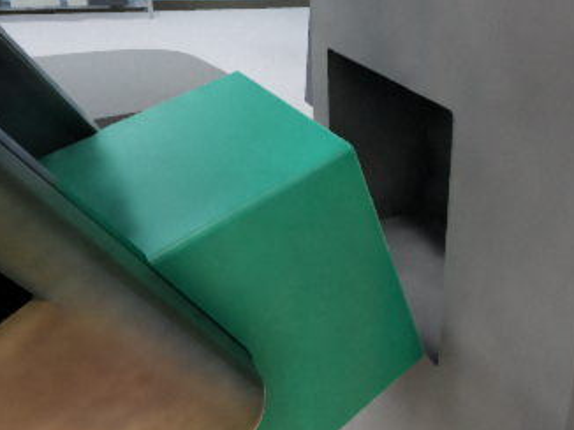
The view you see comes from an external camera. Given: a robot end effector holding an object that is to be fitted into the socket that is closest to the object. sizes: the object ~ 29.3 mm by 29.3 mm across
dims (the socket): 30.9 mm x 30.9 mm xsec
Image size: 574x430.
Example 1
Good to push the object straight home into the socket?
No. Swing the object's tail end 18° up in the image and 5° toward the camera, pivoting on its leading end. Then push it straight in.
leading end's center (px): (327, 203)
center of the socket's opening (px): (376, 190)
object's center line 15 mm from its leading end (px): (204, 280)
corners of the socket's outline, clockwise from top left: (327, 46), (453, 112), (437, 369), (331, 236)
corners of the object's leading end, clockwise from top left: (238, 67), (355, 143), (427, 355), (312, 236)
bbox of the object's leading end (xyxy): [238, 67, 427, 355]
